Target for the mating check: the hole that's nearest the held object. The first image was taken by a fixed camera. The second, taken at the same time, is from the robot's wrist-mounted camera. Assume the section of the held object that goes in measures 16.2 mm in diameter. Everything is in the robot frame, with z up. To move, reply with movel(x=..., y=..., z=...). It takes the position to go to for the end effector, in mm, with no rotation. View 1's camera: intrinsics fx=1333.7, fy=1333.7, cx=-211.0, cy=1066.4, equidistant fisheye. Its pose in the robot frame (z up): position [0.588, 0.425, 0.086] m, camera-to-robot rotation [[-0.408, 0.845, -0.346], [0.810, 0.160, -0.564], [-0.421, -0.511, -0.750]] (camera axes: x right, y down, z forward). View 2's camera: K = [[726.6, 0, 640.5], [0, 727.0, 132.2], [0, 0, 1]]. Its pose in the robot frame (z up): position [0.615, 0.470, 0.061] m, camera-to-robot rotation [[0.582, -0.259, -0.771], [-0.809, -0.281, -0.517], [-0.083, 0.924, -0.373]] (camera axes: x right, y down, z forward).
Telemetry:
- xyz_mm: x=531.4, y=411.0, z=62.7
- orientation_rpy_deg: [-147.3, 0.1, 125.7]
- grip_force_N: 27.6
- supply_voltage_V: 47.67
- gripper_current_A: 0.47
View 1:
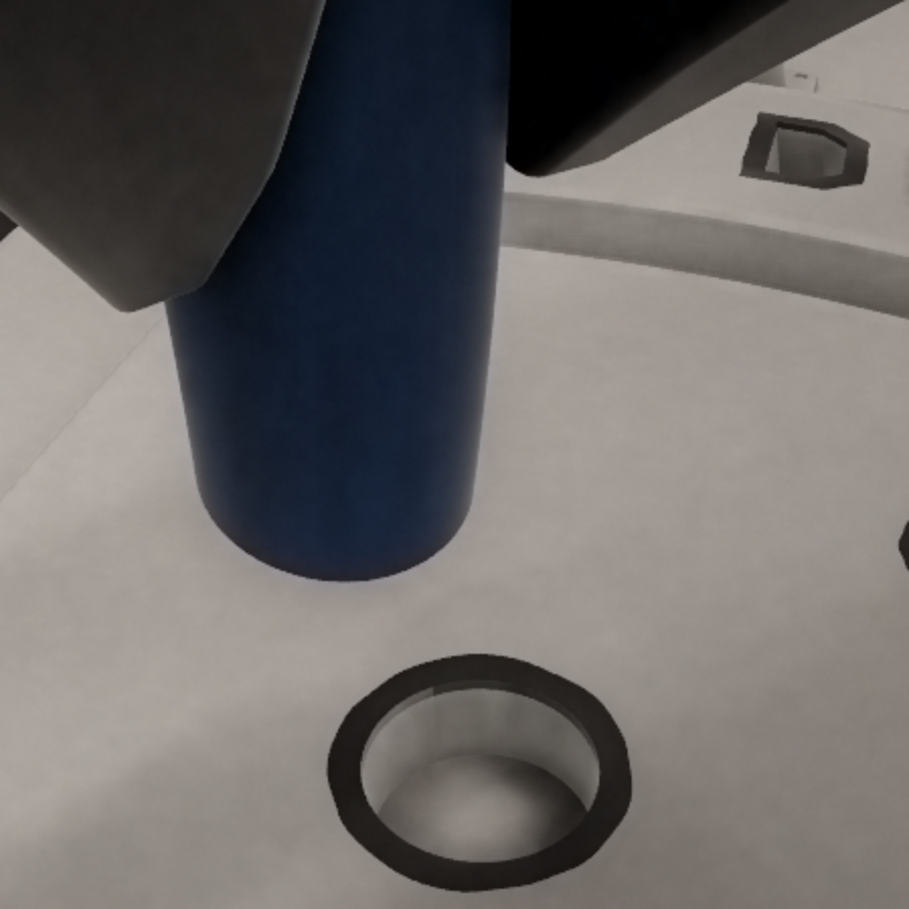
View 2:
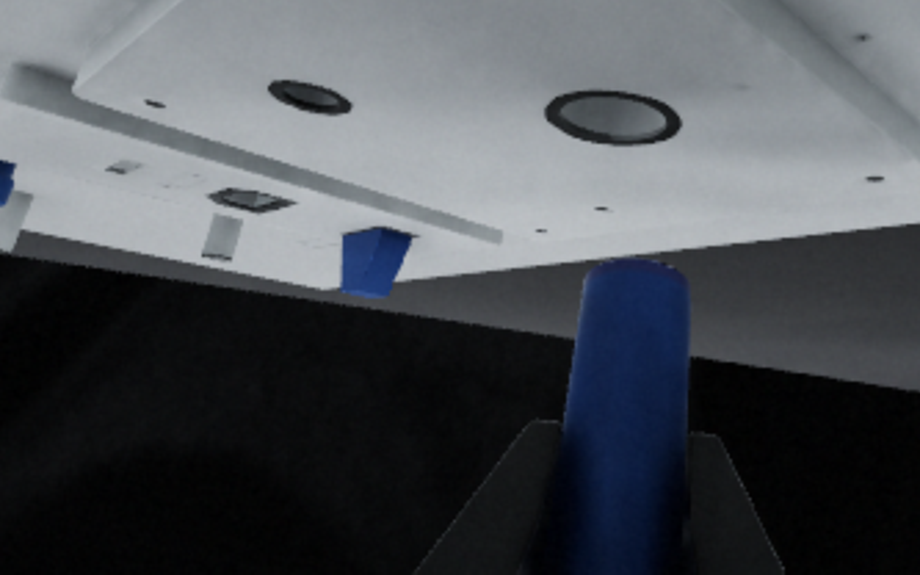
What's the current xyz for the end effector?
x=531.4, y=411.0, z=62.7
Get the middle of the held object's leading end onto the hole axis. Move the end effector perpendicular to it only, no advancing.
movel(x=530.4, y=417.7, z=62.7)
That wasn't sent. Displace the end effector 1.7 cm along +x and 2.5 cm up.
movel(x=548.4, y=411.0, z=87.7)
